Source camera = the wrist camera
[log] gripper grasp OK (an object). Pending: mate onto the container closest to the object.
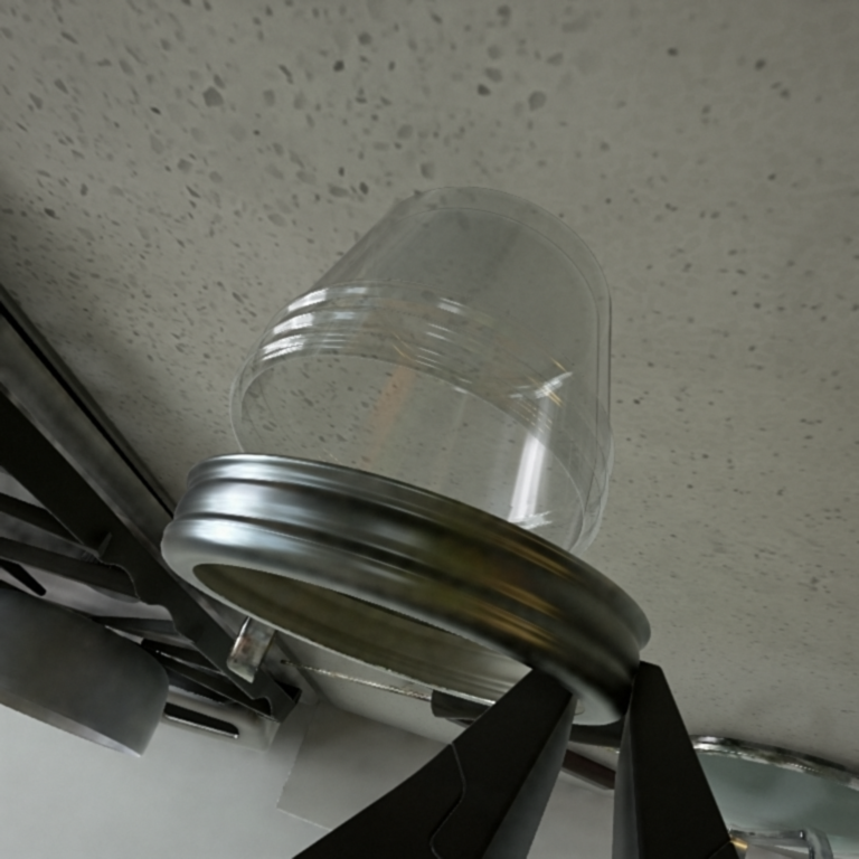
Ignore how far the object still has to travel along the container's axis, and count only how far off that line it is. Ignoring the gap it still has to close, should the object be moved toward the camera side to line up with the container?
No
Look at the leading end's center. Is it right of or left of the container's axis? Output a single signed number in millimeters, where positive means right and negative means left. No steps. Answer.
+7.7
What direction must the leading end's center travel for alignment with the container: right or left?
left
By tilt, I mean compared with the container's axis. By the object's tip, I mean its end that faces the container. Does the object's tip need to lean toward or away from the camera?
It needs to lean away from the camera.
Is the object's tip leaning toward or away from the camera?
It's leaning toward the camera.
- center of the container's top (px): (402, 487)
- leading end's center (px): (410, 569)
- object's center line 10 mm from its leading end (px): (392, 619)
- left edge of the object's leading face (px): (193, 488)
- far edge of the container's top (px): (377, 558)
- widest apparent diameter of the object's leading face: 487 px
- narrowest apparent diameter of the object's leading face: 127 px
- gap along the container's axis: 18.7 mm
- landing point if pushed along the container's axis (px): (440, 490)
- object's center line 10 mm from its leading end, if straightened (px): (392, 616)
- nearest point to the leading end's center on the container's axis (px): (370, 563)
